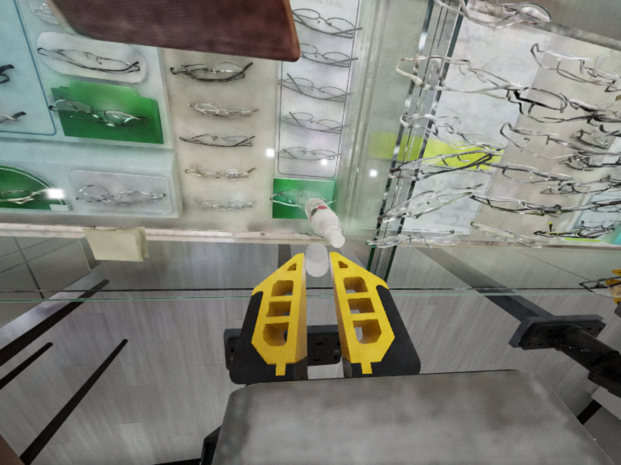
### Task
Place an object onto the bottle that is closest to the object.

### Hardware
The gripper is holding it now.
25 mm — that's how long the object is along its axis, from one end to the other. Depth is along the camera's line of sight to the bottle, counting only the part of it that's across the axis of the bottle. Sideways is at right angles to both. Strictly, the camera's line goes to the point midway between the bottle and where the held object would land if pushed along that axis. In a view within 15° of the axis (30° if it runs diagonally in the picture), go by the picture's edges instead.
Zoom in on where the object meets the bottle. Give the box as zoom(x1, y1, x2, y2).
zoom(270, 200, 370, 300)
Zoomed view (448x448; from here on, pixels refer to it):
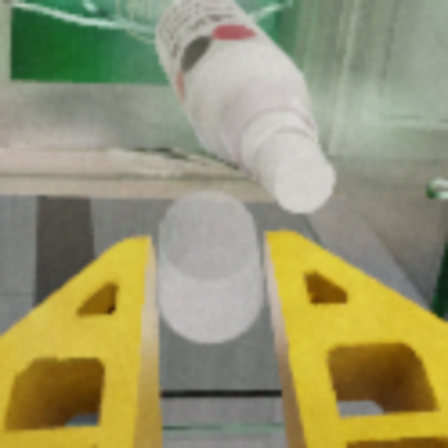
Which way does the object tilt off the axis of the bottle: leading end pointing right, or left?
Right
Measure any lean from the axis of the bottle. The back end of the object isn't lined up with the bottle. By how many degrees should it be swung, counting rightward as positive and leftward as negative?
+5°
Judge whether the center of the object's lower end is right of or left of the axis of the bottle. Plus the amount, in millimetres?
Left, 19.5 mm
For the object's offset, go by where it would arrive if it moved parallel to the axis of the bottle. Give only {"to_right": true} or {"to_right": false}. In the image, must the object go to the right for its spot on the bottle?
{"to_right": true}
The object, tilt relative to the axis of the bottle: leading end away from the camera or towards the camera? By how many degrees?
Away, 10°
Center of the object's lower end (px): (207, 236)
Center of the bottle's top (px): (303, 185)
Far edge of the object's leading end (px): (228, 276)
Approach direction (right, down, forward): [-0.14, -0.36, 0.92]
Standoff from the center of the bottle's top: 15.9 mm
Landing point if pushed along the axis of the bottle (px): (193, 197)
